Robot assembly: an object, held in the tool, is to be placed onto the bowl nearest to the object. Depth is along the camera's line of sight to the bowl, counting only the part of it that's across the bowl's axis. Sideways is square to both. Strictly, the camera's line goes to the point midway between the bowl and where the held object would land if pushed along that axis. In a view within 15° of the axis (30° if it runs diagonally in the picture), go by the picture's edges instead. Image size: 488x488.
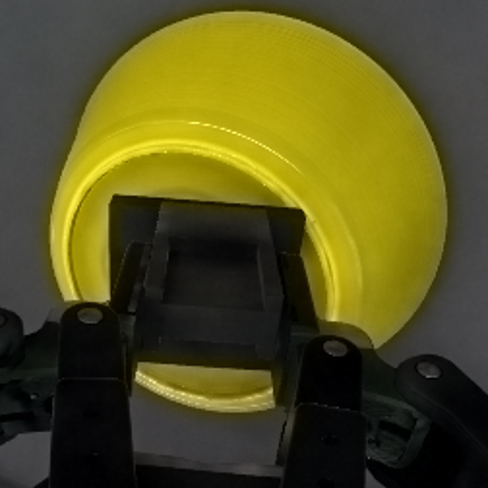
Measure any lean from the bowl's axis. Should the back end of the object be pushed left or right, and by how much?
Left, 16°
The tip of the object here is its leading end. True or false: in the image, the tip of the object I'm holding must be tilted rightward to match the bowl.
True
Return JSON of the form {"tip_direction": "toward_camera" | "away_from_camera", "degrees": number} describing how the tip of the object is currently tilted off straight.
{"tip_direction": "away_from_camera", "degrees": 11}
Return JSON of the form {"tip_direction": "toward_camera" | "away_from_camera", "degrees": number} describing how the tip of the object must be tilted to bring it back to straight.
{"tip_direction": "toward_camera", "degrees": 11}
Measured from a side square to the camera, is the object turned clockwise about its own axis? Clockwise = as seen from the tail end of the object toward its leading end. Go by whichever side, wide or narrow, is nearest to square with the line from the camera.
Yes
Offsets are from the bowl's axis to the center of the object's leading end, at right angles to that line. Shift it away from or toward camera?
Away
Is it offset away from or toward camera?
Toward
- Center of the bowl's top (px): [190, 283]
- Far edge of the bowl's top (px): [122, 374]
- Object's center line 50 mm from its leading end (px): [197, 386]
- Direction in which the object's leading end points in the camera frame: [0.02, -0.42, 0.91]
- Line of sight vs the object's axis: 30°
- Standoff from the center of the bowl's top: 15.7 mm
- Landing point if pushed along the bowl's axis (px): [216, 265]
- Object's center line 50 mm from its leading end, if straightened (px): [132, 379]
